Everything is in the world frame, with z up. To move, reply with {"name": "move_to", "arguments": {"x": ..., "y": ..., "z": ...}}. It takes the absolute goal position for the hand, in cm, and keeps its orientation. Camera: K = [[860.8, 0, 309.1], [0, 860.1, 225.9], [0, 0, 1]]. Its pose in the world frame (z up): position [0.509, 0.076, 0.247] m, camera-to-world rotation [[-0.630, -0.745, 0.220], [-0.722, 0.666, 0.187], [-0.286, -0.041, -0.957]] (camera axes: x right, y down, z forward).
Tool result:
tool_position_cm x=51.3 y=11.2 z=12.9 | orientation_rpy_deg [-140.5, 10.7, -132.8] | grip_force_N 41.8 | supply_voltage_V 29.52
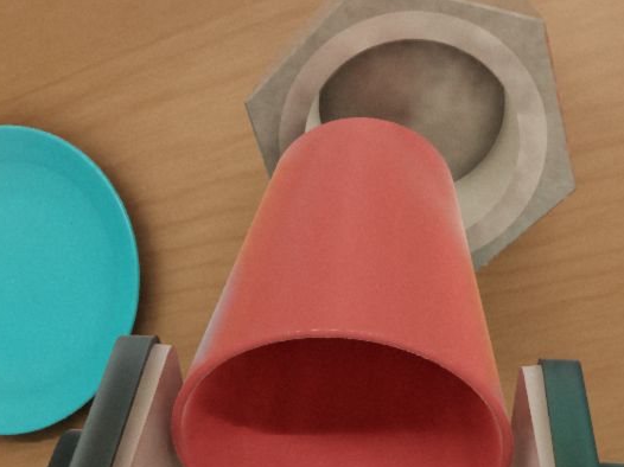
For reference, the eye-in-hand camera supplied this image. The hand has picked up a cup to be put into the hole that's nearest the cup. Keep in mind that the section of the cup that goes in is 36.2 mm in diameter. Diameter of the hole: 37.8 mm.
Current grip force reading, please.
41.8 N
